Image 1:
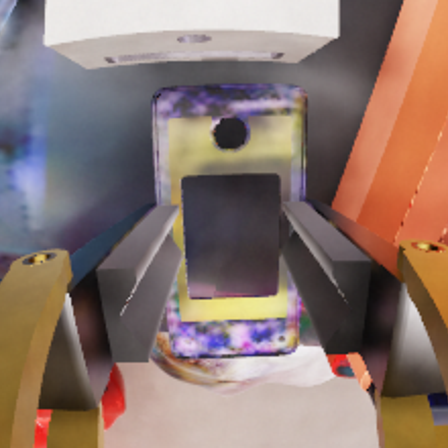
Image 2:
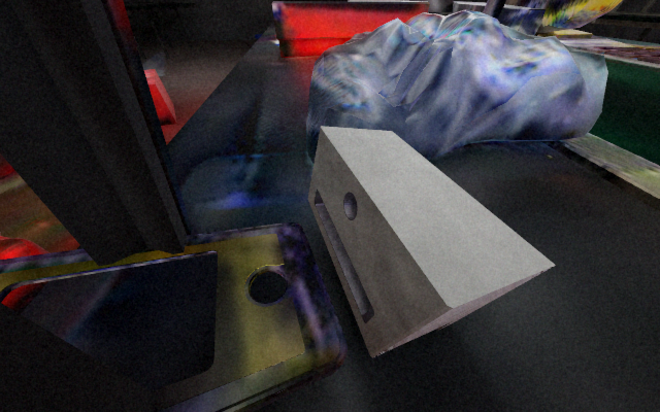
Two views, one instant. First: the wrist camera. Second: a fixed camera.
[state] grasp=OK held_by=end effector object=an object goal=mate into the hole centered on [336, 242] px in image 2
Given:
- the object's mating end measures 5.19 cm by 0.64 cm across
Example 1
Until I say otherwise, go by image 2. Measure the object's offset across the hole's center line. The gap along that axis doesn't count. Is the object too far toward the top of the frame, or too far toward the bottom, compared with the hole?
Too far toward the bottom
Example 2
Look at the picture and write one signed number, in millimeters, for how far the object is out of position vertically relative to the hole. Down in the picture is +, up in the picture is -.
+10.7 mm
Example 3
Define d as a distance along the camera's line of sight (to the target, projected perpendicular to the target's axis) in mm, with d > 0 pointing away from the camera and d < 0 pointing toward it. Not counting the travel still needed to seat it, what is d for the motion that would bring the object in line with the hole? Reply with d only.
5.0
